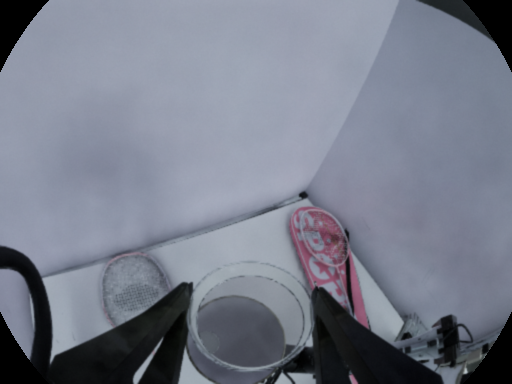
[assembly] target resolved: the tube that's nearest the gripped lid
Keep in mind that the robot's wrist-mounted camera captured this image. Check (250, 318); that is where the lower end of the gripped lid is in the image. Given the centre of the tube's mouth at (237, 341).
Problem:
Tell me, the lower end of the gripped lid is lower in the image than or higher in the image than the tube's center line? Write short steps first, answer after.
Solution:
Leading end at (250, 318), tube at (237, 341)
Gap along the axis ≈ 19.5 mm
Pushed straight in, it lands at (242, 322)
Its miss has a component of 19.4 px up in the image
Scale that way ≈ 1.44 px/mm
Offset = 19.4 / 1.44 = 13.5 mm
So: Higher

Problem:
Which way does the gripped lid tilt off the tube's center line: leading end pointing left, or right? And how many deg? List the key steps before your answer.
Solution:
Leading end at (250, 318)
10 mm back along its center line: (250, 312)
If it were straight, that would be at (255, 316)
The difference has a component of 4.5 px left
At about 1.88 px/mm, that's 4.5 / 1.88 = 2.4 mm
Its rear end leans asin(2.4 / 10) = 14° that way, so its leading end points right
So: Right, 14 degrees

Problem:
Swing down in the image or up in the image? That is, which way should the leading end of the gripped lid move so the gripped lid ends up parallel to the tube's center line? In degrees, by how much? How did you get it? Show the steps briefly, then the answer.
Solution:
Leading end at (250, 318)
10 mm back along its center line: (250, 312)
If it were straight, that would be at (255, 316)
The difference has a component of 3.8 px up in the image
At about 1.79 px/mm, that's 3.8 / 1.79 = 2.1 mm
Its rear end leans asin(2.1 / 10) = 12° that way, so its leading end points down in the image
So: Up, 12 degrees

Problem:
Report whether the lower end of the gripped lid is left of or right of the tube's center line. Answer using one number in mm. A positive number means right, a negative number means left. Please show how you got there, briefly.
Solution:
Leading end at (250, 318), tube at (237, 341)
Gap along the axis ≈ 19.5 mm
Pushed straight in, it lands at (242, 322)
Its miss has a component of 4.7 px right
Scale that way ≈ 1.55 px/mm
Offset = 4.7 / 1.55 = 3.0 mm
So: 3.0
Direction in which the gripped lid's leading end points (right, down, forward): [-0.03, 0.85, 0.53]
